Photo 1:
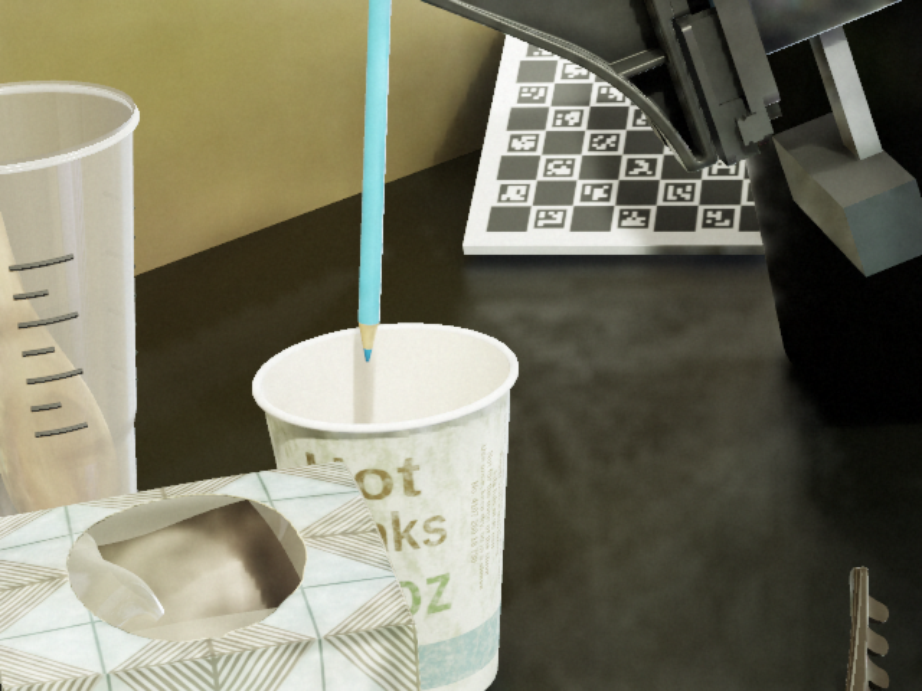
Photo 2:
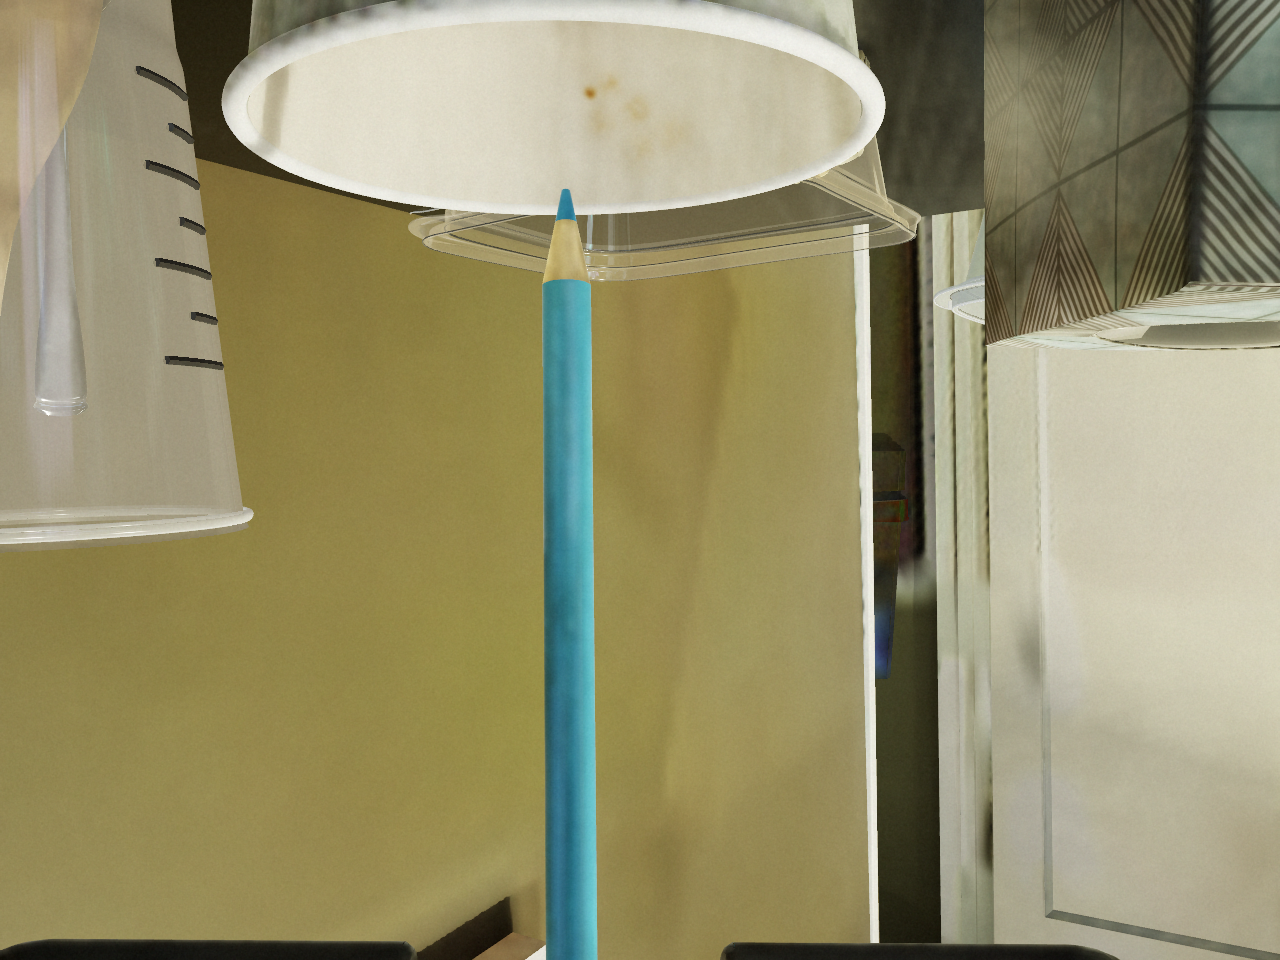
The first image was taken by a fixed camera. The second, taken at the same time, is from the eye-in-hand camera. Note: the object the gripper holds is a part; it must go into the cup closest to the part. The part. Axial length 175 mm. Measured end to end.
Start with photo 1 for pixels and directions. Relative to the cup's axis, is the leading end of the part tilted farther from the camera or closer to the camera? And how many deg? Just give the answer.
closer, 1°
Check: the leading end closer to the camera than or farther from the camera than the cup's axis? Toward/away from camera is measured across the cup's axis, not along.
closer
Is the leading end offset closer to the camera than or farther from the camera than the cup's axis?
closer
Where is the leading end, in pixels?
(367, 362)
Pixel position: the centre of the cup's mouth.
(385, 372)
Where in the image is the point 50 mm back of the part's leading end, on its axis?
(372, 219)
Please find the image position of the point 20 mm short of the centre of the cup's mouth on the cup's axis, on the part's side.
(380, 317)
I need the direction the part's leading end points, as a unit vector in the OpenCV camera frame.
[-0.04, 0.94, 0.35]
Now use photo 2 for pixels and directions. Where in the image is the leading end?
(565, 188)
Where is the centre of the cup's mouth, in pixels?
(560, 144)
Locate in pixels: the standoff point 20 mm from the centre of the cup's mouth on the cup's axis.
(563, 287)
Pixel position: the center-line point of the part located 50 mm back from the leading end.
(568, 529)
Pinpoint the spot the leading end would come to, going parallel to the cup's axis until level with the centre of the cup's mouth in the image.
(565, 156)
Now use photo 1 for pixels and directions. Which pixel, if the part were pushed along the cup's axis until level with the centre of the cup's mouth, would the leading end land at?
(368, 375)
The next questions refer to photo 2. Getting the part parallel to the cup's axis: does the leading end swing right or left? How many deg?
left, 1°
